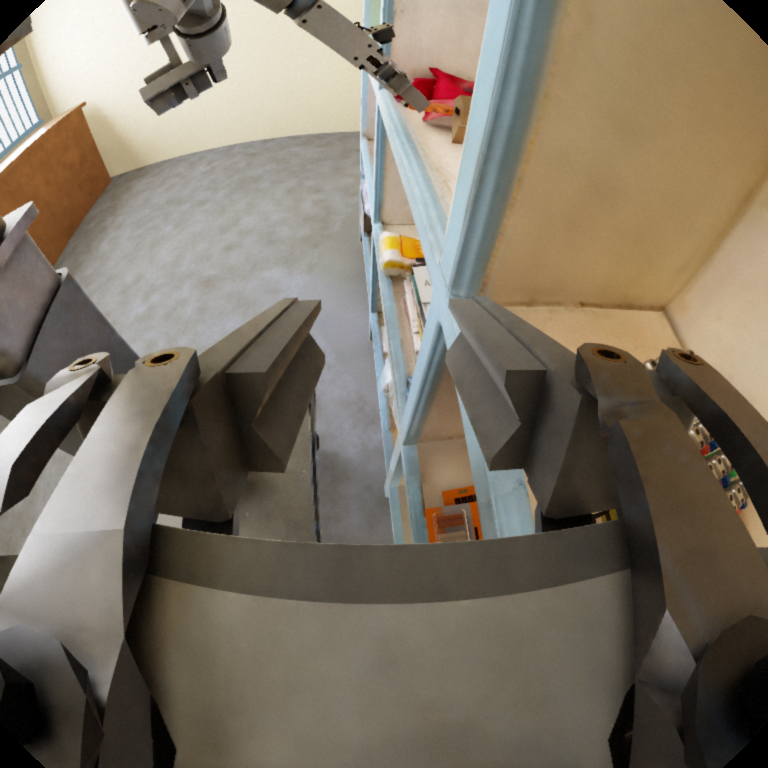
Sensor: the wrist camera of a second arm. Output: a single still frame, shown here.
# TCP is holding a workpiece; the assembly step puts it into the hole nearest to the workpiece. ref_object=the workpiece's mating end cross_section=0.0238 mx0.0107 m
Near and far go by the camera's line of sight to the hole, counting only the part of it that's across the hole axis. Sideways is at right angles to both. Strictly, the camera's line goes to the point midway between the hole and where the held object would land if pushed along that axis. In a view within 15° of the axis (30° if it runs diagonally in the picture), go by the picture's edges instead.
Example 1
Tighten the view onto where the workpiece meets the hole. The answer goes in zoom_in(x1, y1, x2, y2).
zoom_in(370, 40, 470, 140)
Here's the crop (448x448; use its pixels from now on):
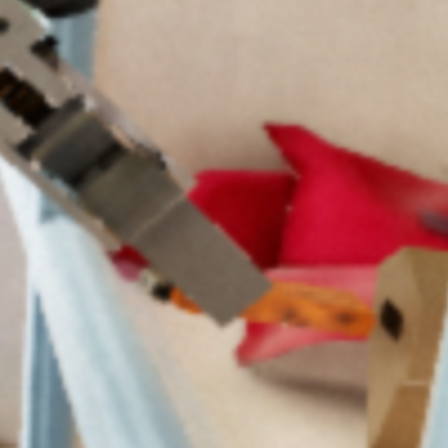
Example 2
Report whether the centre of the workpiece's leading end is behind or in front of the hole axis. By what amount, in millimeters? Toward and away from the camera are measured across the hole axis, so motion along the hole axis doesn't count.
Hard to tell from this view: somewhere between 5.0 mm in front and 16.0 mm behind. A closer look or another angle would help.
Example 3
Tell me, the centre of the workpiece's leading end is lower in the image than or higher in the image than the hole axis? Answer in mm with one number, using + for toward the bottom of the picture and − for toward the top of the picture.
-0.8
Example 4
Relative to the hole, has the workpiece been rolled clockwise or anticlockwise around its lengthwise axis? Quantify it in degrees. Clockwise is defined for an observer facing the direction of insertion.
Unclear from this view: somewhere between 34° clockwise and 1° clockwise. I'd look again from closer, or from another side.
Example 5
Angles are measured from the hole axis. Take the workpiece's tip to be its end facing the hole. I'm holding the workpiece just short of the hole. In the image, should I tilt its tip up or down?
Up
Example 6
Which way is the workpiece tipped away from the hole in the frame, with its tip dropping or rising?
dropping
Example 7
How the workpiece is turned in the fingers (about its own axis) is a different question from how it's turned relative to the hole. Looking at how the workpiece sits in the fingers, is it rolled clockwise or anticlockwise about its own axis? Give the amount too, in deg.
Hard to tell from this view: somewhere between 6° clockwise and 27° anticlockwise. I'd look again from closer, or from another side.
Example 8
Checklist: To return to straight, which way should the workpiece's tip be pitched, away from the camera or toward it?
The tip should be pitched 14° toward the camera.
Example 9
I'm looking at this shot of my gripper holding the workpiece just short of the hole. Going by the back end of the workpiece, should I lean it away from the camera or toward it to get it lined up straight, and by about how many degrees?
Away from the camera, 14°
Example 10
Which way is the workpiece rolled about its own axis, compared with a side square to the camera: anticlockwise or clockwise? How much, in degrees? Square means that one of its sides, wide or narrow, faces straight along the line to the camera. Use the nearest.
Unclear from this view: probably between 34° clockwise and 1° clockwise. I'd look again from closer, or from another side.
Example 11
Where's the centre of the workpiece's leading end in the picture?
(359, 314)
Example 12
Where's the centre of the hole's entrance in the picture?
(391, 319)
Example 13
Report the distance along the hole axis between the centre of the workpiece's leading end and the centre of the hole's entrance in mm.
7.8 mm
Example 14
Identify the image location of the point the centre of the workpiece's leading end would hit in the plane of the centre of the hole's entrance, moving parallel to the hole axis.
(381, 316)
